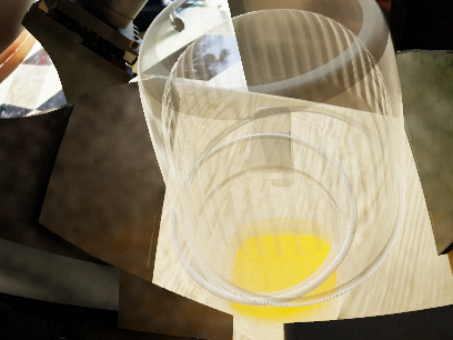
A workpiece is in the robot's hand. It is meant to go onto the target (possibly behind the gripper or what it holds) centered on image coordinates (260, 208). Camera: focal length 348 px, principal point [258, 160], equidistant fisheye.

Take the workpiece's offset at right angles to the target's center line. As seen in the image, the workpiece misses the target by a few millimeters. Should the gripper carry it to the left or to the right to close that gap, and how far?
To the left, 12.9 mm
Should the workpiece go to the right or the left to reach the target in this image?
The left
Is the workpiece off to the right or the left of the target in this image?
The right
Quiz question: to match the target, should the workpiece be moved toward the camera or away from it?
Toward it
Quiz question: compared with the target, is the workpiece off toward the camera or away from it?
Away from it
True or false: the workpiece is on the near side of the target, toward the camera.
False
